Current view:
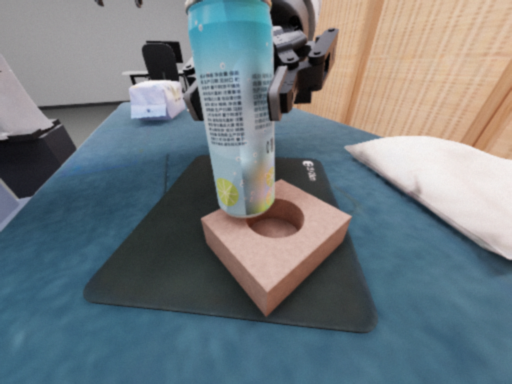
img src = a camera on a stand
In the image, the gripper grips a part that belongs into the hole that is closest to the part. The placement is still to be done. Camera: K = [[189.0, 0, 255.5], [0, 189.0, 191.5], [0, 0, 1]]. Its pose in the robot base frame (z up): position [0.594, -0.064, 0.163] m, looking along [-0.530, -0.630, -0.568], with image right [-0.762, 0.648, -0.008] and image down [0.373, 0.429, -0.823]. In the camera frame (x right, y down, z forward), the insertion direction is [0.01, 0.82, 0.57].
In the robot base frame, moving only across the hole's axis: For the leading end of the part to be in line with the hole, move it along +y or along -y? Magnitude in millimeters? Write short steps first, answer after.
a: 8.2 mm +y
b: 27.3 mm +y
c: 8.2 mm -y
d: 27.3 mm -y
Move right ≈ 27.3 mm, along [-0.74, 0.67, 0.00]
Move farther from the camera ≈ -12.2 mm, along [-0.67, -0.74, 0.00]
y: 27.3 × 0.67 + -12.2 × -0.74 = 27.3 mm
Final answer: b

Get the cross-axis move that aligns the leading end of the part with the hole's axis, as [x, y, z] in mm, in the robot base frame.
[-12.2, 27.3, 0.0]

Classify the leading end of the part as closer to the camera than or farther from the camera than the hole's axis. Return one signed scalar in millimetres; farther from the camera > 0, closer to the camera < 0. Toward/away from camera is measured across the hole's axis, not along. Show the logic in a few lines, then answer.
Bottom at [247, 204], hole at [274, 215]
Gap along the axis ≈ 4.4 mm
Pushed straight in, it lands at [247, 207]
Its miss has a component of 7.9 px farther from the camera
Scale that way ≈ 0.65 px/mm
Offset = 7.9 / 0.65 = 12.2 mm
Final answer: 12.2

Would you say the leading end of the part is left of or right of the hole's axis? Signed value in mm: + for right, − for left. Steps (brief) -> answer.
Bottom at [247, 204], hole at [274, 215]
Gap along the axis ≈ 4.4 mm
Pushed straight in, it lands at [247, 207]
Its miss has a component of 27.2 px left
Scale that way ≈ 1.0 px/mm
Offset = 27.2 / 1.0 = 27.2 mm
Final answer: -27.2

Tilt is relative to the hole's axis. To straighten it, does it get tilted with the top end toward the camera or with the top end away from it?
Top toward

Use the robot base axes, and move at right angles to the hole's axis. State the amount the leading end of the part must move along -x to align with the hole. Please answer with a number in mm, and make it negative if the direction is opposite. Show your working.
Move right ≈ 27.3 mm, along [-0.74, 0.67, 0.00]
Move farther from the camera ≈ -12.2 mm, along [-0.67, -0.74, 0.00]
x: 27.3 × -0.74 + -12.2 × -0.67 = -12.0 mm
Final answer: 12.0

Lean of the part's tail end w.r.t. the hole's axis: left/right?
left

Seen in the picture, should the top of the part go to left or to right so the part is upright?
right

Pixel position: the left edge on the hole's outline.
[245, 215]

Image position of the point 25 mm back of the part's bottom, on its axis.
[245, 182]

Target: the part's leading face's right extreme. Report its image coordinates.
[271, 203]

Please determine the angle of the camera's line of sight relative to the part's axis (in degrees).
57

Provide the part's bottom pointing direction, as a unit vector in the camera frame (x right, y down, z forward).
[0.06, 0.87, 0.49]

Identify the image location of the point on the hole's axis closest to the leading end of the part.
[274, 212]

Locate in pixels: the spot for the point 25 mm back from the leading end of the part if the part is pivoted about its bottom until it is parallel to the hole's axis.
[246, 183]

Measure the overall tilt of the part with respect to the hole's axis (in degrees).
6
